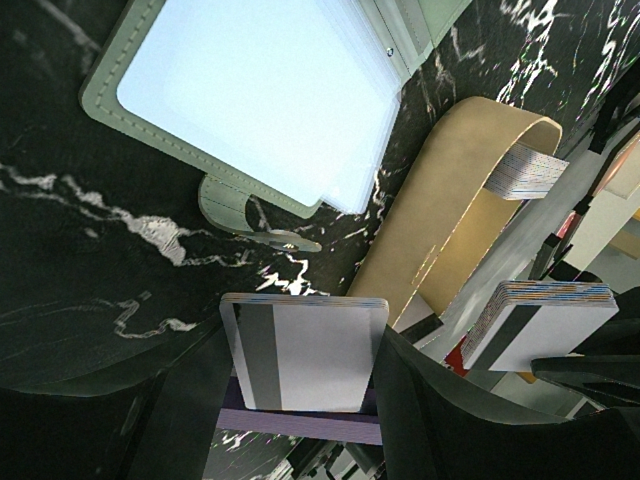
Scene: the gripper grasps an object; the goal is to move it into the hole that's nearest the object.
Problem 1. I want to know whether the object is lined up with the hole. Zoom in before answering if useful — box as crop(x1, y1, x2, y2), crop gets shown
crop(170, 140, 510, 480)
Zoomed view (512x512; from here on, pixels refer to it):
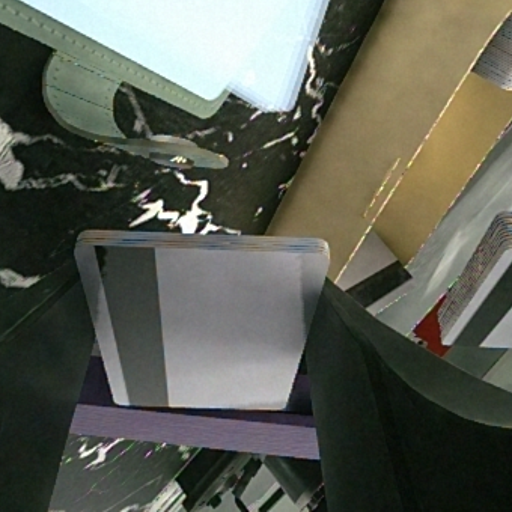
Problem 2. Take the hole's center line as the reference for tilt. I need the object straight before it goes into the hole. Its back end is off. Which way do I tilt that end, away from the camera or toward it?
Toward the camera.
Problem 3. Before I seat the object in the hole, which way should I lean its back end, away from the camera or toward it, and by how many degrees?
Toward the camera, by 4 degrees.
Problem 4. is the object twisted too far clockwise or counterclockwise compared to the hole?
counterclockwise
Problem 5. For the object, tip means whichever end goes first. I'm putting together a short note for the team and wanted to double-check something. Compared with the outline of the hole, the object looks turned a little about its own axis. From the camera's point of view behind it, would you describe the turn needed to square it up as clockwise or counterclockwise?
Clockwise
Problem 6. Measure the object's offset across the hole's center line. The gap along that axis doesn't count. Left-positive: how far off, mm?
12.8 mm
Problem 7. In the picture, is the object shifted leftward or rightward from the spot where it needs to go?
It's shifted leftward.
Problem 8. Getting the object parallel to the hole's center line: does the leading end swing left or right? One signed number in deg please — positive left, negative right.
-6
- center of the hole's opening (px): [240, 396]
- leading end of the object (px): [200, 401]
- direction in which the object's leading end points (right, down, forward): [-0.04, 0.72, 0.69]
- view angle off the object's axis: 21 degrees
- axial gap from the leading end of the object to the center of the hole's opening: 3.5 mm
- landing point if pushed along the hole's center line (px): [201, 404]
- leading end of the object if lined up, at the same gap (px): [239, 393]
